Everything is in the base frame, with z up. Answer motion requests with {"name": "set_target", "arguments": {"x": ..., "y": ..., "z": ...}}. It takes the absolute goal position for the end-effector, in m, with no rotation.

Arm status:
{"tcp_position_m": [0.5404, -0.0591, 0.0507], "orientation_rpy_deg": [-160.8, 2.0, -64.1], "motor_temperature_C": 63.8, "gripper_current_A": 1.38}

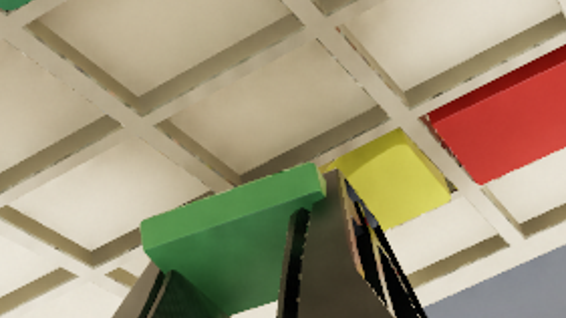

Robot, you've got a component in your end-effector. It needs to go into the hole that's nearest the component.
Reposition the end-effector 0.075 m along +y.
{"name": "set_target", "arguments": {"x": 0.5404, "y": 0.0159, "z": 0.0507}}
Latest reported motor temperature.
63.8 C
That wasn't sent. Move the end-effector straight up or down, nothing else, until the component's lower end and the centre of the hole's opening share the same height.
{"name": "set_target", "arguments": {"x": 0.5404, "y": -0.0591, "z": 0.0350}}
